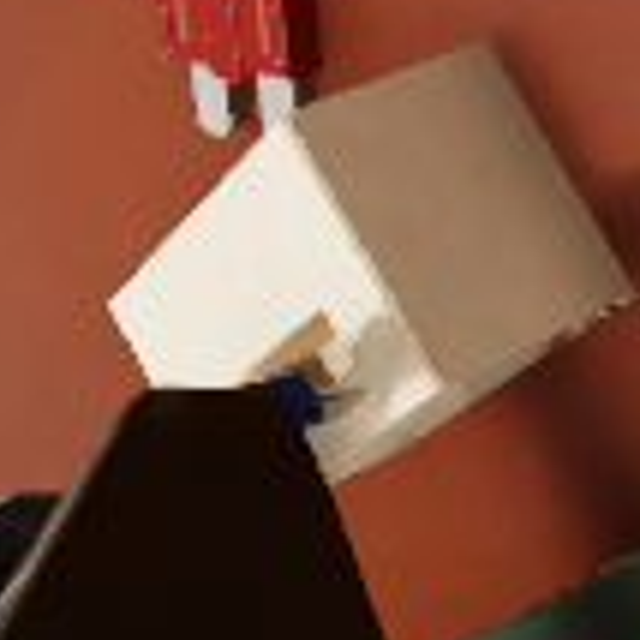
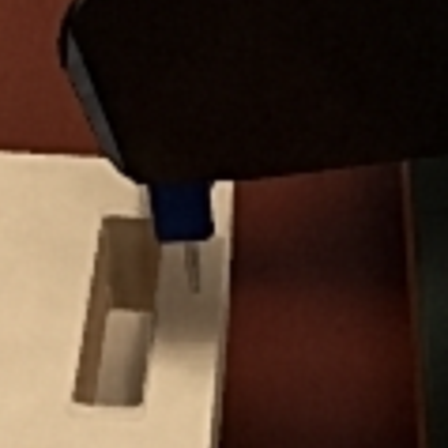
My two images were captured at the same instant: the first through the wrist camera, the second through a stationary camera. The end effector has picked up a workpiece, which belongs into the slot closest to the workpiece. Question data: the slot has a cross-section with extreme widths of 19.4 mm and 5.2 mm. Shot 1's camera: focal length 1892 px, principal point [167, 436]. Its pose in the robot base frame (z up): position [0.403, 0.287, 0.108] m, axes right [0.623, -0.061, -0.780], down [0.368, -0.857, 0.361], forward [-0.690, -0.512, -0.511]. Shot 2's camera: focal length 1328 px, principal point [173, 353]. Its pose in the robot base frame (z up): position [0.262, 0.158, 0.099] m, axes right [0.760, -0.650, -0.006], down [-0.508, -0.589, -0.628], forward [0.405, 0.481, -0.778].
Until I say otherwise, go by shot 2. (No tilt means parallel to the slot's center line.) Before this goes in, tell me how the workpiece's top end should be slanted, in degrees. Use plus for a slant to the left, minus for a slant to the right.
-6°
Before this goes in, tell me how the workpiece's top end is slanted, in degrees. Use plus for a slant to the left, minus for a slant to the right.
+6°
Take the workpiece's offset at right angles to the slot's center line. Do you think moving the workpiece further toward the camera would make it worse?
No
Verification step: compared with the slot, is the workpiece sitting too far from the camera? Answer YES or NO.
YES
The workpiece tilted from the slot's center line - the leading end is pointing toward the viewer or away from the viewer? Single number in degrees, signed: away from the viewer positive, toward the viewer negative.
-7
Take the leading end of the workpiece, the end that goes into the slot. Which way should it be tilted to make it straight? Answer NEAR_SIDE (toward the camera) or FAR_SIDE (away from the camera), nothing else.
FAR_SIDE
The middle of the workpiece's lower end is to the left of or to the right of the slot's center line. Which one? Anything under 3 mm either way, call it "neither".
Right
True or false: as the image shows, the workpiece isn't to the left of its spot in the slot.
True
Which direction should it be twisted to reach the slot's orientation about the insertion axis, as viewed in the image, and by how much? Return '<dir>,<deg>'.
clockwise,5
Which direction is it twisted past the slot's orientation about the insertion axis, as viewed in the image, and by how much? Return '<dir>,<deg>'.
counterclockwise,5
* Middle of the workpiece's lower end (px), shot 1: [324, 428]
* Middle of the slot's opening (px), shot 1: [281, 382]
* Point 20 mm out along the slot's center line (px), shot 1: [81, 475]
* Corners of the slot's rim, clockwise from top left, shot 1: [214, 398], [322, 306], [355, 365], [244, 451]
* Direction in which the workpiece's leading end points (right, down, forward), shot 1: [0.78, -0.21, 0.59]
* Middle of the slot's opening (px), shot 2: [120, 305]
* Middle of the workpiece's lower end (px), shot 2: [195, 240]
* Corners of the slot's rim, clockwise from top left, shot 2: [102, 215], [165, 218], [141, 408], [70, 403]
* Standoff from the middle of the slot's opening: 2 mm
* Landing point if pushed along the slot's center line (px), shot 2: [195, 260]
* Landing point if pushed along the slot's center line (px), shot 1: [345, 418]
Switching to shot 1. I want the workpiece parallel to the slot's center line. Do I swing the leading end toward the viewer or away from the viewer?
Toward
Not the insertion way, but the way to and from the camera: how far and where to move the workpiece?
6 mm farther from the camera
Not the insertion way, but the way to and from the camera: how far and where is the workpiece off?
6 mm too close to the camera
